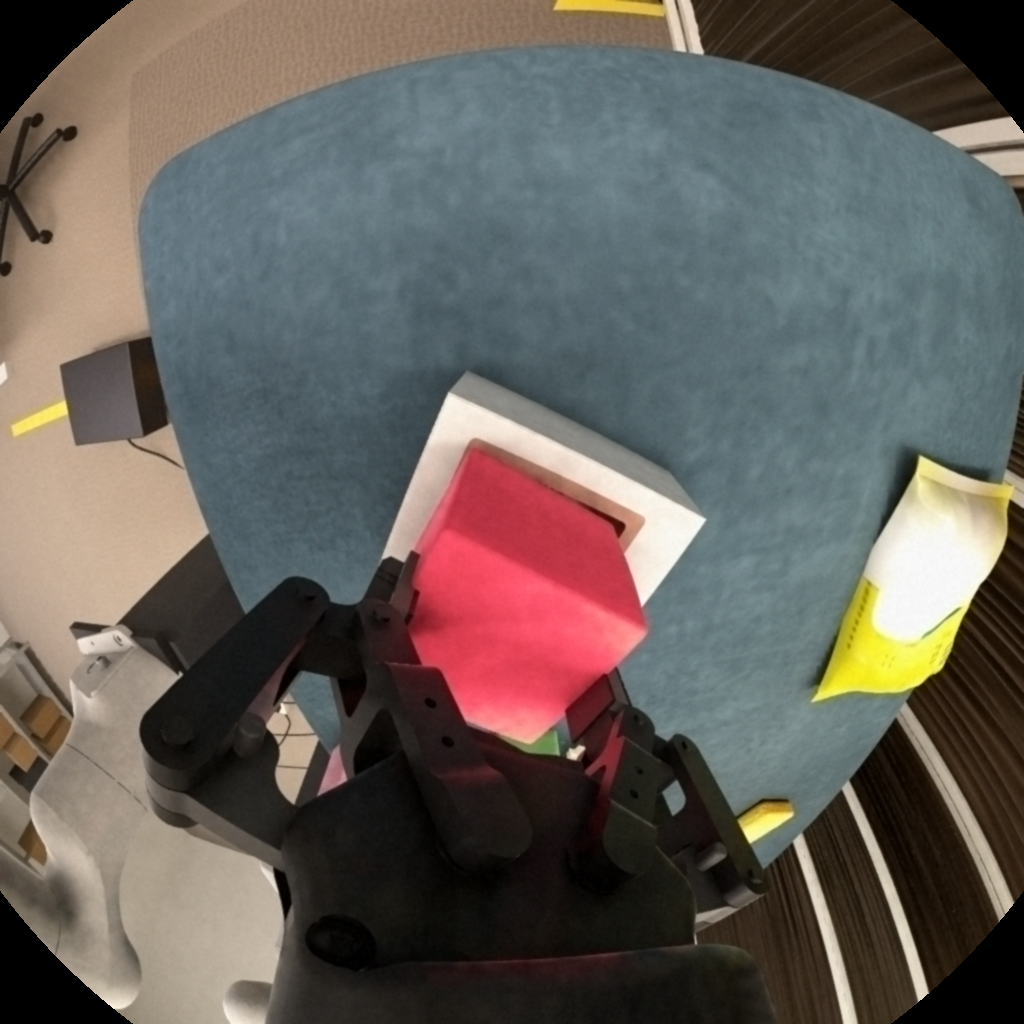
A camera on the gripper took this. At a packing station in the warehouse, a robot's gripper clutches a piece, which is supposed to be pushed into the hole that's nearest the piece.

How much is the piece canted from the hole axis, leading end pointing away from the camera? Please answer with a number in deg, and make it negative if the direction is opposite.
-1
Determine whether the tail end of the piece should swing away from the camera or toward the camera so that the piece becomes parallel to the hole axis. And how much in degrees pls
toward, 1°
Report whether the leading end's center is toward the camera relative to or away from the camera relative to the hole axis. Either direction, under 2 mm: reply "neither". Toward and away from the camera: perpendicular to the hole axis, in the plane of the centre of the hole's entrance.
toward
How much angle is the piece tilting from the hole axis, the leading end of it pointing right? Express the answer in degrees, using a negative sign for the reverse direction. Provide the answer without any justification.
0
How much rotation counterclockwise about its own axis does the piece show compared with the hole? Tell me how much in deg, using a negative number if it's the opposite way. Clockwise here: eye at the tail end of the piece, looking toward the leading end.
-5
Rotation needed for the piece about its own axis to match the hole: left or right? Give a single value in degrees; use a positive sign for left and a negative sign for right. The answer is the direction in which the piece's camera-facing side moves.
5
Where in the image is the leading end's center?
(505, 547)
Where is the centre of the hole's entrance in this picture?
(520, 555)
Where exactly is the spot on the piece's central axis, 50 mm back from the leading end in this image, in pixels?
(498, 621)
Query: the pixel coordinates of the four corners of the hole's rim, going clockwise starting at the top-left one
(480, 455), (628, 523), (552, 634), (421, 583)
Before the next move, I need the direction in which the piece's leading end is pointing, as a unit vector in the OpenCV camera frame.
[0.03, -0.45, 0.89]
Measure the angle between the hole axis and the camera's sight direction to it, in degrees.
32°
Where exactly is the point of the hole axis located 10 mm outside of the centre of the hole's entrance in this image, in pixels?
(520, 567)
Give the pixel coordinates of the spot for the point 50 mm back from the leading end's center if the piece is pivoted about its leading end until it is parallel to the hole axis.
(499, 620)
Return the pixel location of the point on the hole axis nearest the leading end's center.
(520, 558)
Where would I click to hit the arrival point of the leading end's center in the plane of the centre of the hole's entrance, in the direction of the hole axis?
(505, 544)
